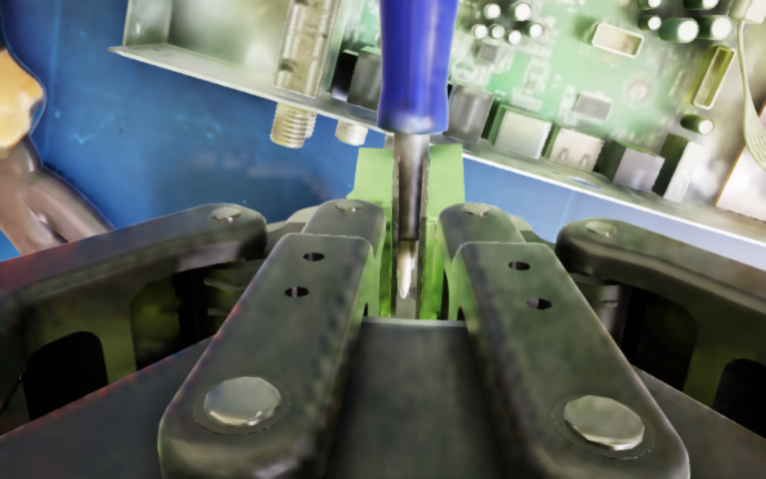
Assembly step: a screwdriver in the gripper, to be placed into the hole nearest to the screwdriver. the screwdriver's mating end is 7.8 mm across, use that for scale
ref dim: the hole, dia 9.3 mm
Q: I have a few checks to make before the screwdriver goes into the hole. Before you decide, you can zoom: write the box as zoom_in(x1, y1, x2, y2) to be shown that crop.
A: zoom_in(290, 120, 500, 330)
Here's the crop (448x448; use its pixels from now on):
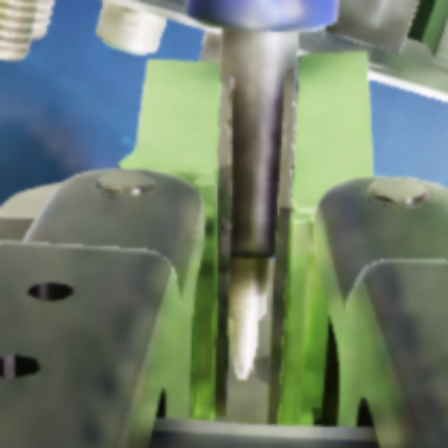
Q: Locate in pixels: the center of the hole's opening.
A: (293, 370)
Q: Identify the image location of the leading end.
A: (242, 378)
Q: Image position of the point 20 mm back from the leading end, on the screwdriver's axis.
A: (251, 197)
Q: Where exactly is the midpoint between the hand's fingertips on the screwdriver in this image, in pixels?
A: (251, 174)
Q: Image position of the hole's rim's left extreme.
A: (250, 367)
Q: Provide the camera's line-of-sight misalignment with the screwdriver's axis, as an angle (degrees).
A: 72
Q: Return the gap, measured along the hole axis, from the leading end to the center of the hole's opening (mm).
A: 1
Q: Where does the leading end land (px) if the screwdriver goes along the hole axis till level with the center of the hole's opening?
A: (241, 387)
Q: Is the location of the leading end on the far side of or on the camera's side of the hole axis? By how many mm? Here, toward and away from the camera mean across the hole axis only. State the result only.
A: 5 mm to the camera's side
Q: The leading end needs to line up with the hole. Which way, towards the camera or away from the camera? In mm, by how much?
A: 5 mm away
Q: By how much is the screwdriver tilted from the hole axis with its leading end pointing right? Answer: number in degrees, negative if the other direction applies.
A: 0
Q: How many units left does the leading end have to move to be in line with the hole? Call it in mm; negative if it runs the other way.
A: -6
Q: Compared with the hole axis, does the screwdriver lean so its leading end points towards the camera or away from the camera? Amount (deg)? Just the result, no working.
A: 7° towards
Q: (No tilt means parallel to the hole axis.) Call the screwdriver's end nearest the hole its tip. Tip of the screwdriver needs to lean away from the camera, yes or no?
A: Yes
